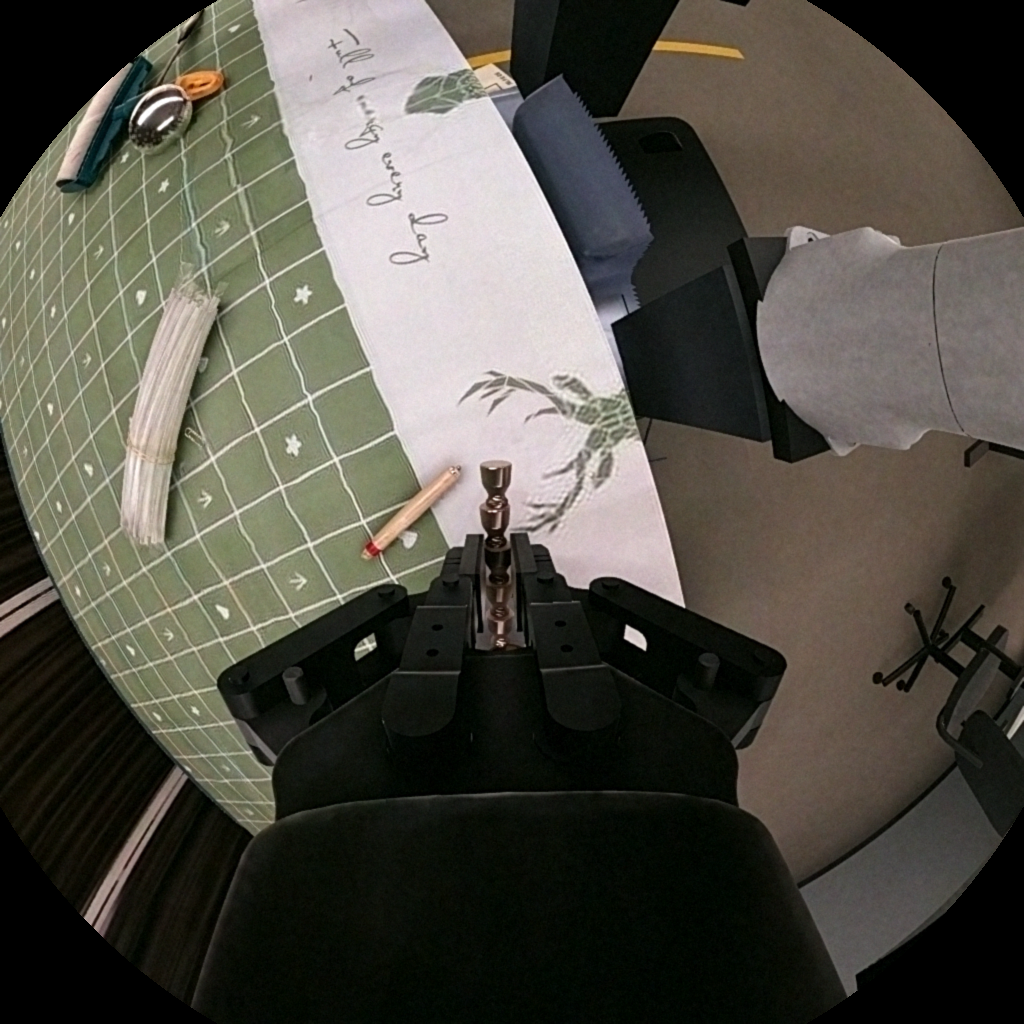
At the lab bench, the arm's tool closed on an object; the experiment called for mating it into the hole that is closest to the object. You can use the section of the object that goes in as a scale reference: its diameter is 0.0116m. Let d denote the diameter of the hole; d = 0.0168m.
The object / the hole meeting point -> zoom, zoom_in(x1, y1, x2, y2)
zoom_in(420, 570, 560, 710)
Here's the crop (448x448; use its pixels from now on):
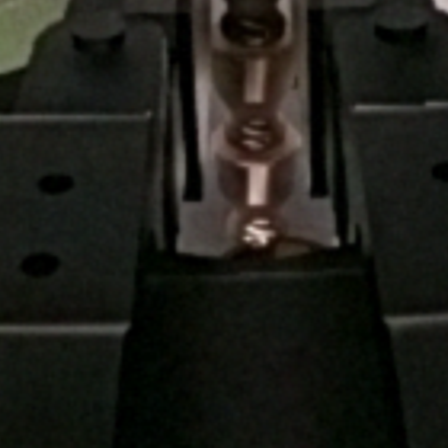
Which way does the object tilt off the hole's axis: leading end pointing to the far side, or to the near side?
far side
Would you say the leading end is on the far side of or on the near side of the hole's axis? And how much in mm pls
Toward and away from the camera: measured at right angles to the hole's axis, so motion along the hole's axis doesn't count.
far side, 3.4 mm
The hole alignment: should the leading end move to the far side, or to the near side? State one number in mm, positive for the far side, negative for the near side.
-3.4
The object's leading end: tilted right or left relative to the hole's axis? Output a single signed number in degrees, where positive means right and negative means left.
-0.7
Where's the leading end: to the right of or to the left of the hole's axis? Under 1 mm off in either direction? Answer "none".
left
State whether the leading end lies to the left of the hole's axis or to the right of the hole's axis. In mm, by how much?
left, 2.5 mm
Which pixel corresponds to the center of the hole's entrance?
(279, 277)
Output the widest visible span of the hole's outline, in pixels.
123 px
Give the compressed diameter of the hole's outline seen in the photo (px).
72 px
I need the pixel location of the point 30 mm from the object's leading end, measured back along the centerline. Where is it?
(251, 45)
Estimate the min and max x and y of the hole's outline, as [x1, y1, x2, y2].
[217, 242, 340, 315]
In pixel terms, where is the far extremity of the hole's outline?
(276, 242)
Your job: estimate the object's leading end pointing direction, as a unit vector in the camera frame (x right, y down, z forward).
[0.02, 0.94, 0.34]
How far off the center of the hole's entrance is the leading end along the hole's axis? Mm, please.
5.5 mm
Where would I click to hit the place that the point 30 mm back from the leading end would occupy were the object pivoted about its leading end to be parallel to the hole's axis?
(248, 39)
